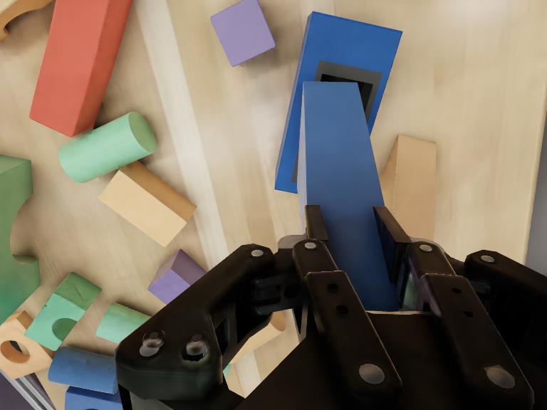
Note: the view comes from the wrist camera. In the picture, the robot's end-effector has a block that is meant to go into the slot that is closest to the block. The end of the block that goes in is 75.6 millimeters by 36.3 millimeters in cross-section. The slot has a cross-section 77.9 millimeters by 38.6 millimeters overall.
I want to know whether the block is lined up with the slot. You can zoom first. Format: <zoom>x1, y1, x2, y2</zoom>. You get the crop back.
<zoom>160, 0, 440, 280</zoom>
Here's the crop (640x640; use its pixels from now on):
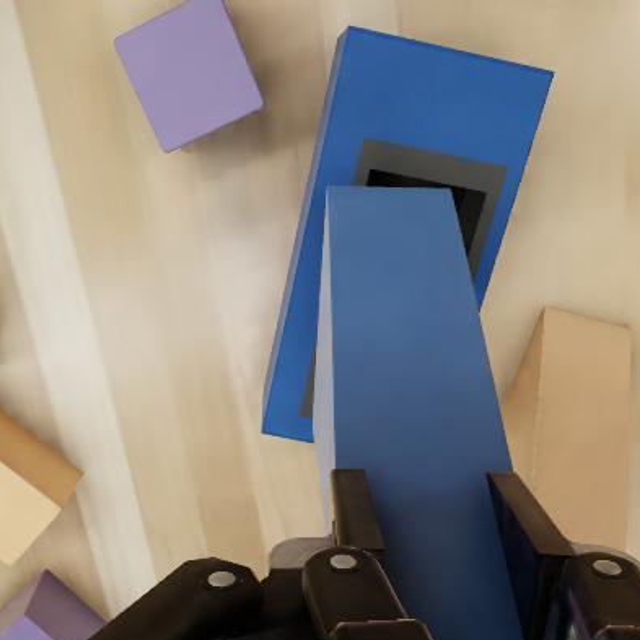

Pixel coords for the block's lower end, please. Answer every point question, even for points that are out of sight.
(377, 314)

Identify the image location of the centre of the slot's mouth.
(396, 299)

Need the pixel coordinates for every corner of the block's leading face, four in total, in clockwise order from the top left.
(326, 184), (450, 188), (422, 430), (311, 426)

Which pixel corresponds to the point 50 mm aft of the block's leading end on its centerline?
(399, 356)

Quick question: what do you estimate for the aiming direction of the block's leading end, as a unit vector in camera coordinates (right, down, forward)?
[0.02, -0.38, 0.92]

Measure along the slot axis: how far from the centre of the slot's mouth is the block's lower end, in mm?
Unclear when looking along the axis: roughly 12 to 42 mm. A side view would help.

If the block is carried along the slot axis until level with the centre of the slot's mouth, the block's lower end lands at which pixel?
(368, 297)

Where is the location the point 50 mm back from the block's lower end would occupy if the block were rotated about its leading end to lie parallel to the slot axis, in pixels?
(399, 360)

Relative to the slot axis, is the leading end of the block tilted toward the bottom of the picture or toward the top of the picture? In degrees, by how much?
down, 1°

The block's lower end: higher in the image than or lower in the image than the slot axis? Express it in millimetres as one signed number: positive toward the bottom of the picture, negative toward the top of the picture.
-0.5

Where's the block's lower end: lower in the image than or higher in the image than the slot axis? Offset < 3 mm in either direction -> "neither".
neither

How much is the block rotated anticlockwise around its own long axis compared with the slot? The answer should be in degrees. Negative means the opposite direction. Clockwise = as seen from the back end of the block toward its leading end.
9

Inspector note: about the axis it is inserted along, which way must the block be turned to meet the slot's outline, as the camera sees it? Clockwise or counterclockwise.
clockwise

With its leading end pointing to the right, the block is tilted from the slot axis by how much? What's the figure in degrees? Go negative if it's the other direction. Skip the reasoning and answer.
0

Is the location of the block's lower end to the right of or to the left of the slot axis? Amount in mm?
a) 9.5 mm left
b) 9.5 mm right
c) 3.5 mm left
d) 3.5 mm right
a

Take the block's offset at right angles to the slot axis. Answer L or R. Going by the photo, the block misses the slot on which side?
L

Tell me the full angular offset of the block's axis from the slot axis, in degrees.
1°
